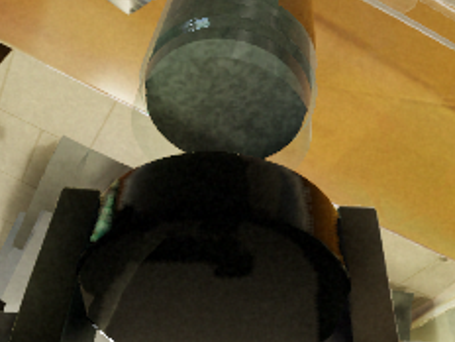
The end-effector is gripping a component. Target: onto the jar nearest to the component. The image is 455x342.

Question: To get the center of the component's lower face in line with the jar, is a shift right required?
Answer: No
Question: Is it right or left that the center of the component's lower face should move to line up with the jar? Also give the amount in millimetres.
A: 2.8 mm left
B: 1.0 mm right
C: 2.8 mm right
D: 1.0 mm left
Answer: A
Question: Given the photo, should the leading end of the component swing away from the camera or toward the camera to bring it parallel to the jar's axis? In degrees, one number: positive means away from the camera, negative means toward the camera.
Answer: -6
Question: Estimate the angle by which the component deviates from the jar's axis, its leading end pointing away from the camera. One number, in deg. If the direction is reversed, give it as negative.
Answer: 6
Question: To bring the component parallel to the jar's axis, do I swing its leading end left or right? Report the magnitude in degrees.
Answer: Right, 4°
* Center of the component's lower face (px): (215, 249)
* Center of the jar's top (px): (224, 107)
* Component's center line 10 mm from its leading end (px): (212, 295)
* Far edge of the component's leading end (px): (202, 317)
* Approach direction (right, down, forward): [0.17, -0.62, 0.77]
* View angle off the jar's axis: 40°
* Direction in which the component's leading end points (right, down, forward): [0.09, -0.54, 0.84]
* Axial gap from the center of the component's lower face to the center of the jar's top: 38.3 mm
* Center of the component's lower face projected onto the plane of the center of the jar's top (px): (236, 108)
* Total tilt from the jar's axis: 7°
